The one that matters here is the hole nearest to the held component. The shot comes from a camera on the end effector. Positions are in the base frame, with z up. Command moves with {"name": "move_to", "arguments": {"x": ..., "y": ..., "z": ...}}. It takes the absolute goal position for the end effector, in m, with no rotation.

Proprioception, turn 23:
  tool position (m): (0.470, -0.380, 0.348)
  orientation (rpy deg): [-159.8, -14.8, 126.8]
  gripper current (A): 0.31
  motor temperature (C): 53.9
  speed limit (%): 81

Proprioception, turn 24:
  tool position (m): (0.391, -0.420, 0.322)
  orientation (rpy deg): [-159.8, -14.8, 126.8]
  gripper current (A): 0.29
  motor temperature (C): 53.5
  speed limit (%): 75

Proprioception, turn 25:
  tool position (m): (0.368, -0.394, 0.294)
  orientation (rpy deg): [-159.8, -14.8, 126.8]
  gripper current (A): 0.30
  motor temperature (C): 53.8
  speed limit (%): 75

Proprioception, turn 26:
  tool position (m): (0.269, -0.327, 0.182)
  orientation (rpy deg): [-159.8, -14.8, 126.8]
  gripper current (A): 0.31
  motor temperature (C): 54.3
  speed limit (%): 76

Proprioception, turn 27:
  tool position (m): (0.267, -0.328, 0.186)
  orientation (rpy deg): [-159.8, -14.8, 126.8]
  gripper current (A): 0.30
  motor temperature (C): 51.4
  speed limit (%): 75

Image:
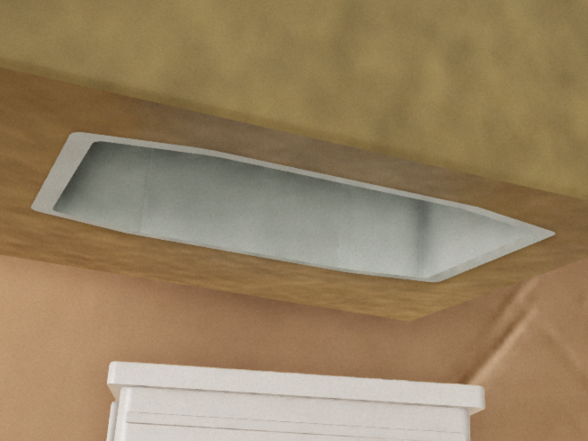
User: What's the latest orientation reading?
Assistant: [-159.8, -14.8, 126.8]
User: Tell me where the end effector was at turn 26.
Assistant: (0.269, -0.327, 0.182)
